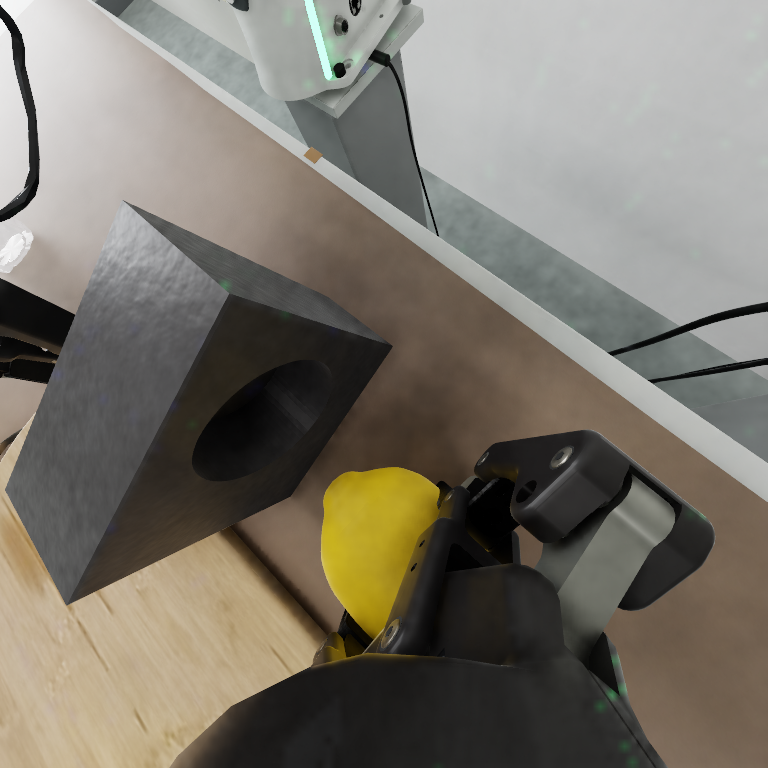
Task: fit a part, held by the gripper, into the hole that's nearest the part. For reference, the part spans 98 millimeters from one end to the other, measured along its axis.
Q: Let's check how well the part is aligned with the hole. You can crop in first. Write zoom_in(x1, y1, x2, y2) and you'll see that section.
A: zoom_in(120, 250, 520, 650)
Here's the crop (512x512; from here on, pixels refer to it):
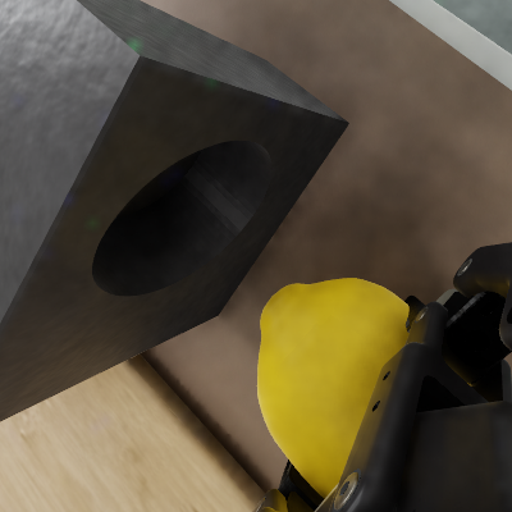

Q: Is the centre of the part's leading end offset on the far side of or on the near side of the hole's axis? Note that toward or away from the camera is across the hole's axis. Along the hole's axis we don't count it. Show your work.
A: Leading end at (272, 295), hole at (196, 221)
Gap along the axis ≈ 30.4 mm
Pushed straight in, it lands at (218, 241)
Its miss has a component of 29.0 px to the far side
Scale that way ≈ 1.19 px/mm
Offset = 29.0 / 1.19 = 24.4 mm
Answer: far side

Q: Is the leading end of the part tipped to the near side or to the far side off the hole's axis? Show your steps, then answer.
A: If it were straight, the part would be seen about 77° from end-on
It's seen about 87° from end-on
Its back end leans 87 - 77 = 10° to the far side, so its leading end points to the near side
Answer: near side
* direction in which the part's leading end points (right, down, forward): [-0.72, -0.67, 0.15]
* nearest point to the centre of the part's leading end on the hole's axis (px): (258, 284)
